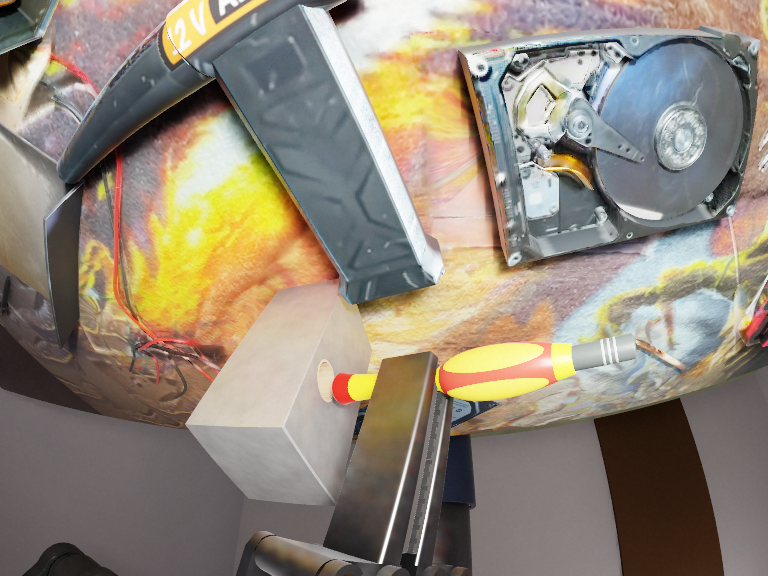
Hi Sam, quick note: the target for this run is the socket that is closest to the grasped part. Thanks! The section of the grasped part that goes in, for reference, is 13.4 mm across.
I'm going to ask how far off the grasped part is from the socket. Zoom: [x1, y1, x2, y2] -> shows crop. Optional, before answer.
[300, 330, 400, 430]
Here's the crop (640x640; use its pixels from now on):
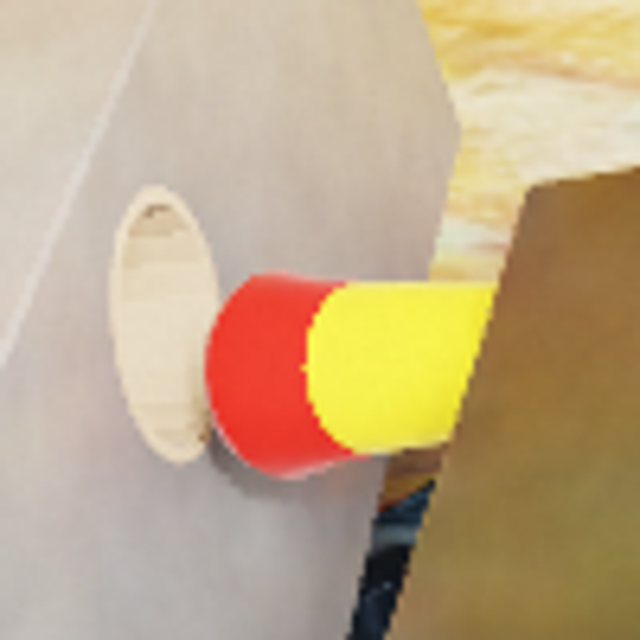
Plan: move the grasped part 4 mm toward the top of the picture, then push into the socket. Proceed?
No. Tilt the grasped part's tail end 24° further from the camera, pivoting on its leading end. Then make that move, and guide it straight in.
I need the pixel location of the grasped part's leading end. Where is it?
[264, 375]
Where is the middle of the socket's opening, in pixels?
[170, 324]
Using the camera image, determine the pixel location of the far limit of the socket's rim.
[217, 322]
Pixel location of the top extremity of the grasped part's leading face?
[255, 275]
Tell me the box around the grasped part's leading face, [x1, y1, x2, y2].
[191, 277, 333, 474]
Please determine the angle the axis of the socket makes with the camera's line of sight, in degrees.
67°
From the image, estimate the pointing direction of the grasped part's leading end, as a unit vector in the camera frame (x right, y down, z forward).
[-0.78, 0.23, 0.58]
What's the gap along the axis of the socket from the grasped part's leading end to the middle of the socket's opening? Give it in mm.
6 mm
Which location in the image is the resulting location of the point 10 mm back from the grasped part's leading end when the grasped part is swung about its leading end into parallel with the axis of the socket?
[410, 362]
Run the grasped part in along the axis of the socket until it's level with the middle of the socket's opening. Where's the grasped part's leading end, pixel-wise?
[174, 382]
